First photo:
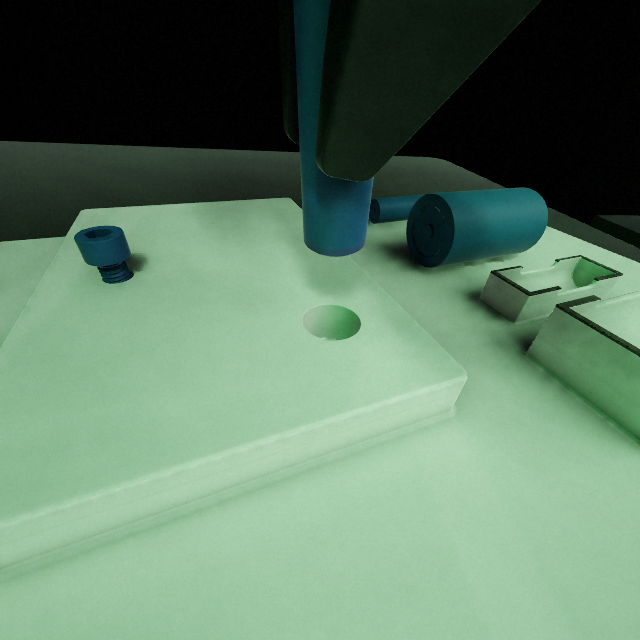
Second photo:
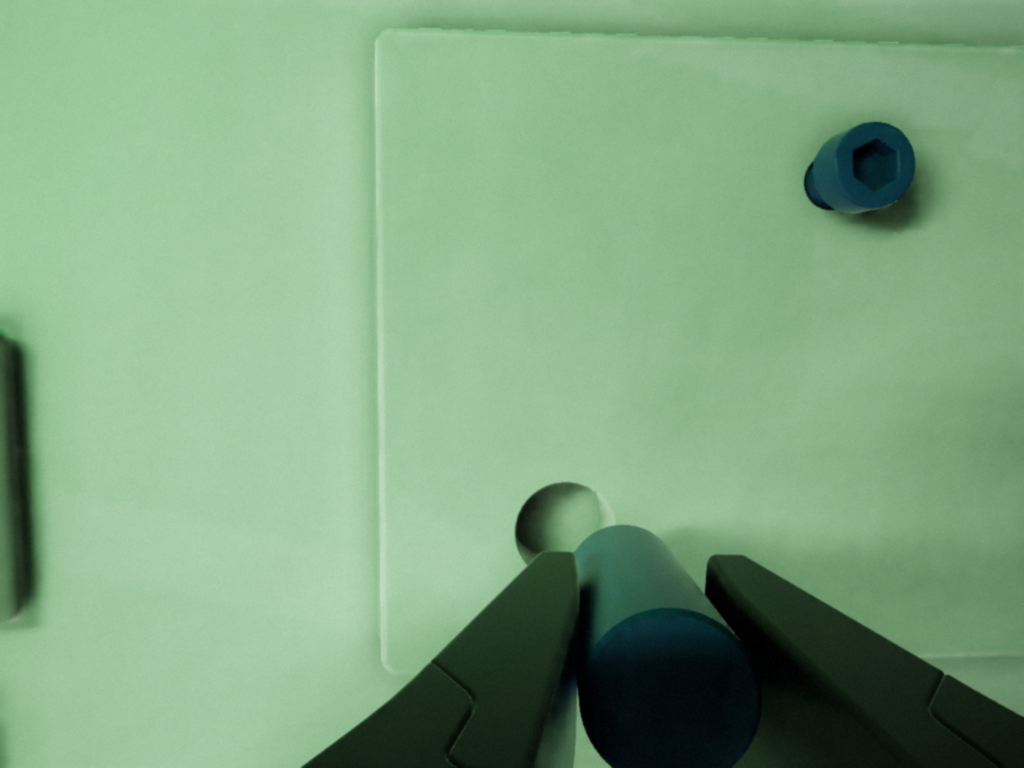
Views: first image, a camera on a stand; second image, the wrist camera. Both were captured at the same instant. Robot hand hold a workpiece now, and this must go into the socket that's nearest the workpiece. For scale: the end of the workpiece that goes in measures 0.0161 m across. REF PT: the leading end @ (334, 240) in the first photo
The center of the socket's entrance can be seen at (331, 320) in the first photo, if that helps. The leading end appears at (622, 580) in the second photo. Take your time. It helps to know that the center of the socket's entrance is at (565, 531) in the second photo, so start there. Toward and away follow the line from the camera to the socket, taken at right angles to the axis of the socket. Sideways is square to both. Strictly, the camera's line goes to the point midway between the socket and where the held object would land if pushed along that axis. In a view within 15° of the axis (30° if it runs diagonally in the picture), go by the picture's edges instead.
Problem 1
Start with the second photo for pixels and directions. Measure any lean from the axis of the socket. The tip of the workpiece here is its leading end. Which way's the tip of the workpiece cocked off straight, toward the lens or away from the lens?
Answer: Away
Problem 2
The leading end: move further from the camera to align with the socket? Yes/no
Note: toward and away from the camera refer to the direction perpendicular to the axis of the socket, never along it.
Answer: No
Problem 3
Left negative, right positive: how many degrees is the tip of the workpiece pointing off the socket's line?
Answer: 3°
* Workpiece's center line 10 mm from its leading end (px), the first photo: (336, 202)
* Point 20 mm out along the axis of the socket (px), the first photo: (337, 257)
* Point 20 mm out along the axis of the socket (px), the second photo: (585, 568)
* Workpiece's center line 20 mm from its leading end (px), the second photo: (637, 616)
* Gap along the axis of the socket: 22 mm
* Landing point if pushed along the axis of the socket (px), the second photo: (595, 537)
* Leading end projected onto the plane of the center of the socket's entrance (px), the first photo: (328, 310)
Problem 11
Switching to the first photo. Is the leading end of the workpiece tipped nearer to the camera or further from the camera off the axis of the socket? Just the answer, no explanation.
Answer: Further
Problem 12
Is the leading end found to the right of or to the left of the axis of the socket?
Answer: Left
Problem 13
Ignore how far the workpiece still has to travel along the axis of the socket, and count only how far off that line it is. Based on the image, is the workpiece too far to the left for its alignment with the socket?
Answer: Yes
